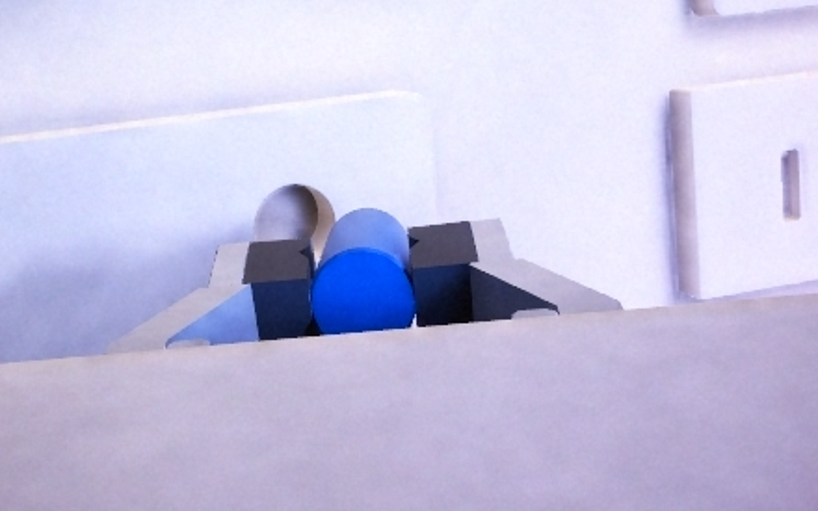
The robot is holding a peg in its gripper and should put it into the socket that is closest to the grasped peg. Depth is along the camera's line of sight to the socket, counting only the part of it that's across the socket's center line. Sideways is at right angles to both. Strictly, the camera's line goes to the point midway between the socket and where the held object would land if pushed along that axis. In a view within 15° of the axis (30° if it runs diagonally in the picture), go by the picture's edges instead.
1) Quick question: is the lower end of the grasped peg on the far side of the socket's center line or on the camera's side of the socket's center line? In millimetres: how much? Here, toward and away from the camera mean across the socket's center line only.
Far side, 7.0 mm
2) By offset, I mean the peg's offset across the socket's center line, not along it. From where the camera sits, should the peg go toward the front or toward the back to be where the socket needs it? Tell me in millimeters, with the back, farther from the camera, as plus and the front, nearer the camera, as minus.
-7.0 mm
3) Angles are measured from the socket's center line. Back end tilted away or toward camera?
toward
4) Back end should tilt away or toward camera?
away
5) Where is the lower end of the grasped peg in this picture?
(367, 249)
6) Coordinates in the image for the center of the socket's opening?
(295, 226)
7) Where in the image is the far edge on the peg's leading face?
(402, 272)
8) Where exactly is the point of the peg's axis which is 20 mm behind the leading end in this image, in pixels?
(366, 267)
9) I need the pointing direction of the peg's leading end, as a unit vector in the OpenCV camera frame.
[0.07, -0.10, 0.99]
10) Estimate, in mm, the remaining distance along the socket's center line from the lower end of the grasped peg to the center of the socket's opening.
24.6 mm
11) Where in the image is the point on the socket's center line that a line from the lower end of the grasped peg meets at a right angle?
(327, 247)
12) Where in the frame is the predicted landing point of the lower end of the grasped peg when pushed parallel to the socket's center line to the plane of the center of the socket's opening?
(331, 228)
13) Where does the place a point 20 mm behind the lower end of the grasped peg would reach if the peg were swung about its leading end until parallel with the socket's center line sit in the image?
(403, 269)
